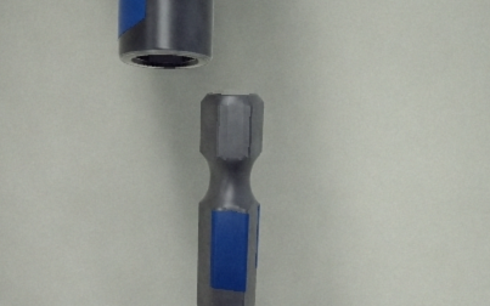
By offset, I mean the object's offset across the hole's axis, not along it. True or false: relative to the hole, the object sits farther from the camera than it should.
True
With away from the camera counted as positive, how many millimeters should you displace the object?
-2 mm
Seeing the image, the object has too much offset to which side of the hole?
The right
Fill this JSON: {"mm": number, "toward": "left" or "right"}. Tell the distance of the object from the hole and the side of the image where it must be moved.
{"mm": 8, "toward": "left"}
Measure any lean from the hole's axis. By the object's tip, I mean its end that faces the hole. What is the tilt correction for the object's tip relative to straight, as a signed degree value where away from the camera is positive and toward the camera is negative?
+15°
